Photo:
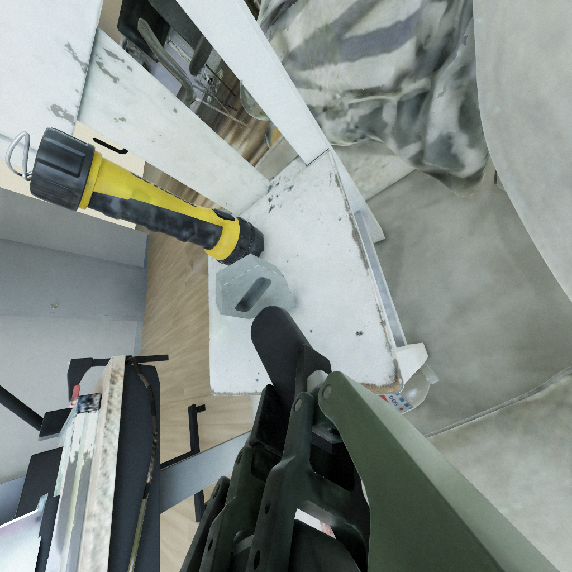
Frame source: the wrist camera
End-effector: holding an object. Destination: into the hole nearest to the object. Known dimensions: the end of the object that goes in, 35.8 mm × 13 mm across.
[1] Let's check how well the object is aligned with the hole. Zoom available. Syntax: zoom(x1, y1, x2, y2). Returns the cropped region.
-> zoom(190, 260, 350, 420)
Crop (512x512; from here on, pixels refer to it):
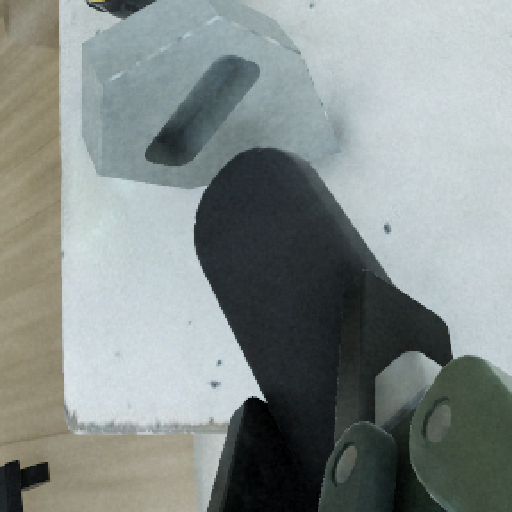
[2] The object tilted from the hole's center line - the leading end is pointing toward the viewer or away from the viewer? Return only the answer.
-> Toward
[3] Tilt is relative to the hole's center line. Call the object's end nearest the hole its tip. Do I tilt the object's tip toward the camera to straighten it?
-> No.
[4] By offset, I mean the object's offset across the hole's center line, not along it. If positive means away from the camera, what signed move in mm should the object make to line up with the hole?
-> -5.2 mm
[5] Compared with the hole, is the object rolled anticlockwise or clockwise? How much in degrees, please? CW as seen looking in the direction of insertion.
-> 0 deg
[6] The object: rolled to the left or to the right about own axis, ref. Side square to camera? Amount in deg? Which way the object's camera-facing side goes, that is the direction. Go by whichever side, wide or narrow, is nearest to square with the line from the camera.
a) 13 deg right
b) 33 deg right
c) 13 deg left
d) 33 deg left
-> d
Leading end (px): x=230, y=172
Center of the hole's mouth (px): x=202, y=113
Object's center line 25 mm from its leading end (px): x=274, y=248
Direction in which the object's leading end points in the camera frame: [-0.50, -0.66, 0.57]
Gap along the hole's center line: 17.9 mm
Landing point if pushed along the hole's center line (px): x=203, y=126
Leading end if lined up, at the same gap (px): x=229, y=159
